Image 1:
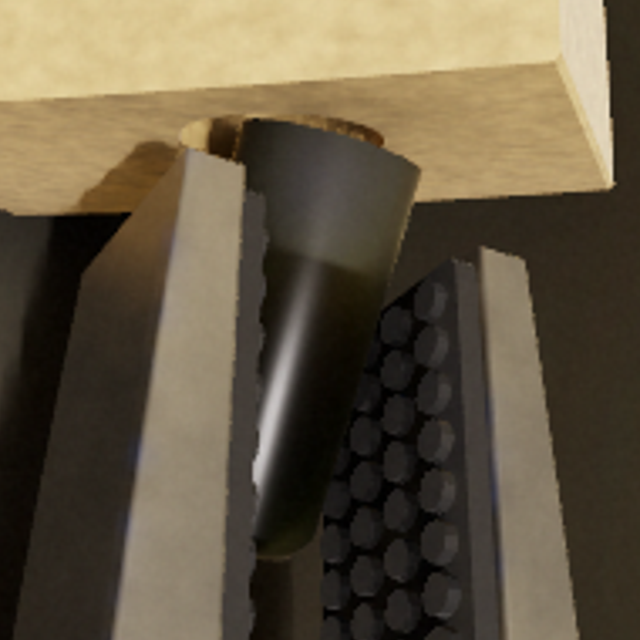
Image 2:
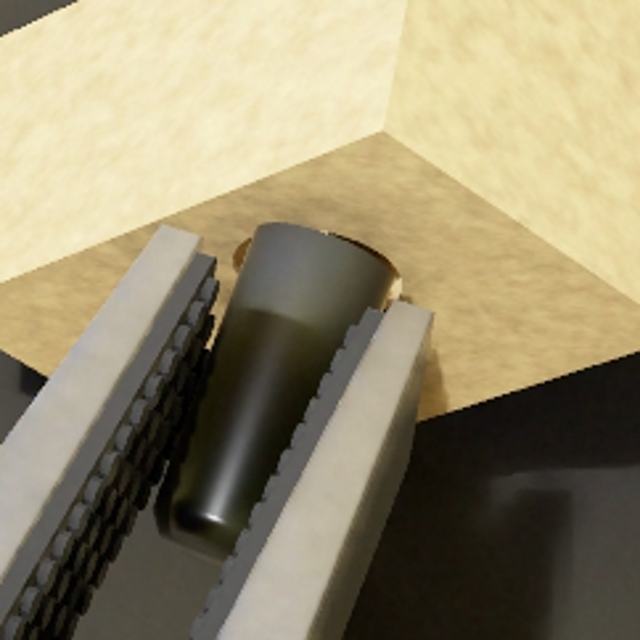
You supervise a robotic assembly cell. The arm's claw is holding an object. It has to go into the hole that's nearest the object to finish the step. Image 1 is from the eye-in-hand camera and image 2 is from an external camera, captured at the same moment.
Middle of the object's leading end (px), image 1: [331, 148]
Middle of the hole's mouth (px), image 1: [281, 140]
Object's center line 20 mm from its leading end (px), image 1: [266, 382]
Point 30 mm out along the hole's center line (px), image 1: [274, 486]
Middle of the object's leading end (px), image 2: [323, 256]
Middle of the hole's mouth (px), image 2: [317, 274]
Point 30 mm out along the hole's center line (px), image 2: [269, 528]
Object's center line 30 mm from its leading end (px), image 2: [221, 521]
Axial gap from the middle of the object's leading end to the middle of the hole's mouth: 2 mm
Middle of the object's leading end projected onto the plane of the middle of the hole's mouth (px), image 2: [327, 239]
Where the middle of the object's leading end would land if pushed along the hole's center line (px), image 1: [332, 123]

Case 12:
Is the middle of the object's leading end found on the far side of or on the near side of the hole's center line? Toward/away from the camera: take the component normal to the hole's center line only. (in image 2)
Near side

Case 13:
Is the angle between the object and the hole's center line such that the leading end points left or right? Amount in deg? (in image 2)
Right, 10°

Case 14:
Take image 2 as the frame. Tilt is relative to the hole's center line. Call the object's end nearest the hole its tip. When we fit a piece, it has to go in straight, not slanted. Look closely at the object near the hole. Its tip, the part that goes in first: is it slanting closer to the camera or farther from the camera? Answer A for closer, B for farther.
A

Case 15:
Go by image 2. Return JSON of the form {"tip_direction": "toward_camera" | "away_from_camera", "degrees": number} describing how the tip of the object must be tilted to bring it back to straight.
{"tip_direction": "away_from_camera", "degrees": 12}
